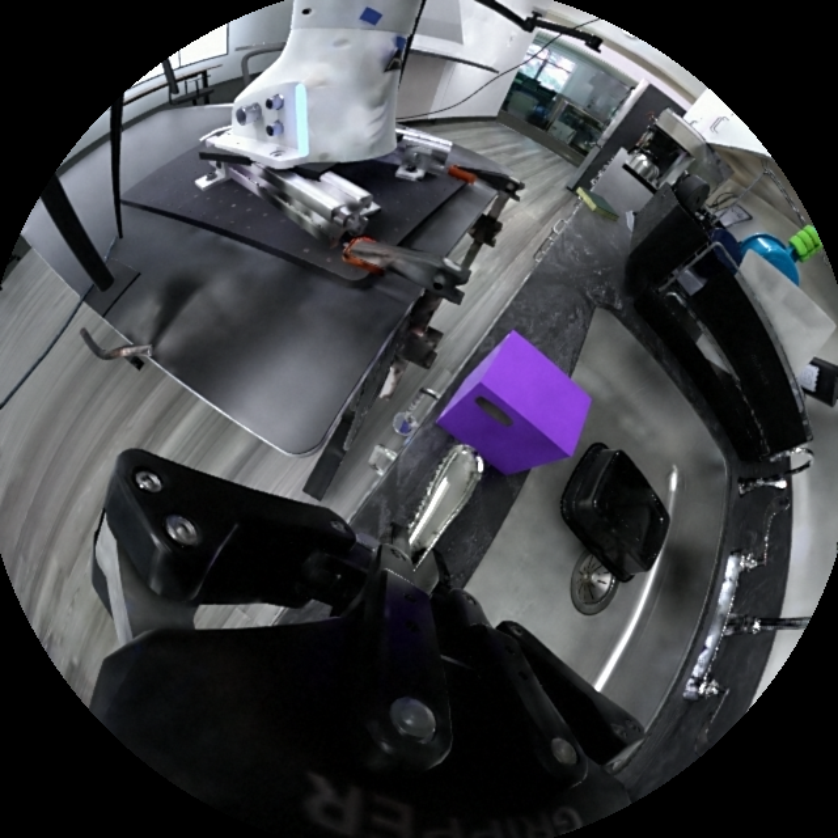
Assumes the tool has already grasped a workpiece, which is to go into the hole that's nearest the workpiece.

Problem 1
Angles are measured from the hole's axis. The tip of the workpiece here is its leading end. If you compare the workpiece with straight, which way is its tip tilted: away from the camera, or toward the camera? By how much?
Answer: Away from the camera, 6 degrees
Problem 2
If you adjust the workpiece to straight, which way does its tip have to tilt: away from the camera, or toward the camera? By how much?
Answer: Toward the camera, 6 degrees
